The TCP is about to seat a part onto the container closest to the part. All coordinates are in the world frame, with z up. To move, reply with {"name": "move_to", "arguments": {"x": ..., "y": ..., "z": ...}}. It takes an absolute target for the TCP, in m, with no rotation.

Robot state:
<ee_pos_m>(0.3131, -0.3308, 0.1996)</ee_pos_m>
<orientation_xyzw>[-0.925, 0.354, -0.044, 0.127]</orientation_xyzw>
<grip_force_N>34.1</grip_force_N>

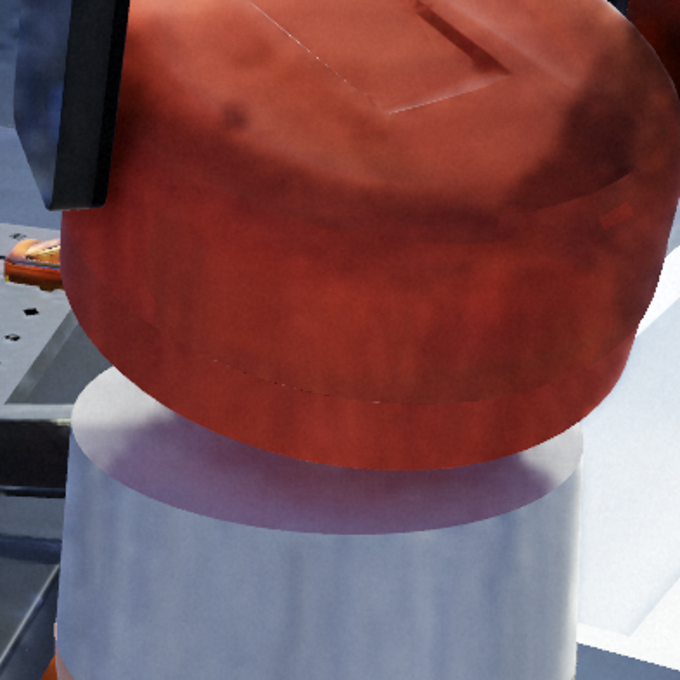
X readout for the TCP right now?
0.3131
